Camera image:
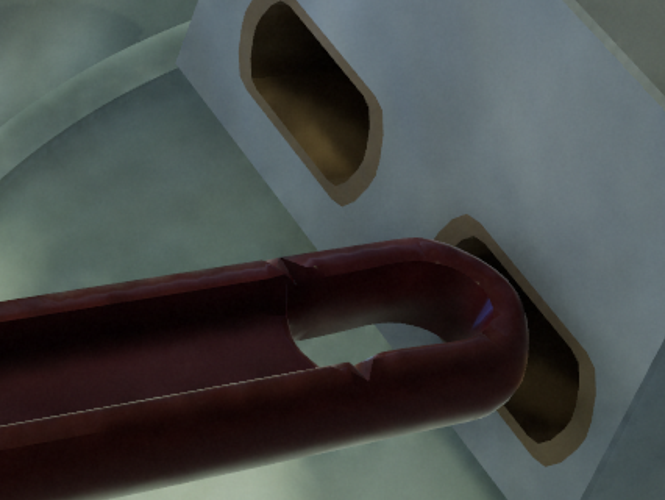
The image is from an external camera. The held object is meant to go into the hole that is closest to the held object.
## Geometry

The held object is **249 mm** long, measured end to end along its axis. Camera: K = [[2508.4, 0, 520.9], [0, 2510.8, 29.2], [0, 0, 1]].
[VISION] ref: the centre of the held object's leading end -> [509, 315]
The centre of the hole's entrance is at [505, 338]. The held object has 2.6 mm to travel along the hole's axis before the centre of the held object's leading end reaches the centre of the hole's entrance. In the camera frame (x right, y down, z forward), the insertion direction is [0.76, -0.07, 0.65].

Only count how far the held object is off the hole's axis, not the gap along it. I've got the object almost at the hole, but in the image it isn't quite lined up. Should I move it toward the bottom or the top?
bottom

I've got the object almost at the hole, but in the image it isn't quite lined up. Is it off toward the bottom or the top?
top

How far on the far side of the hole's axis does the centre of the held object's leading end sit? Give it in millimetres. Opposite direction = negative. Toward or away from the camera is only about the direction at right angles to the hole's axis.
-4.4

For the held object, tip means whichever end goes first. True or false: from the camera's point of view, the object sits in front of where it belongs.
True

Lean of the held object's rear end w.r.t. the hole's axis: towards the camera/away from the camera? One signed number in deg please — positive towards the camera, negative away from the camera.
-1

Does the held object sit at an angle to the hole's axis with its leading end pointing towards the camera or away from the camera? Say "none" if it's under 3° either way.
none
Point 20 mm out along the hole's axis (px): [340, 370]
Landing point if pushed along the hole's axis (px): [529, 311]
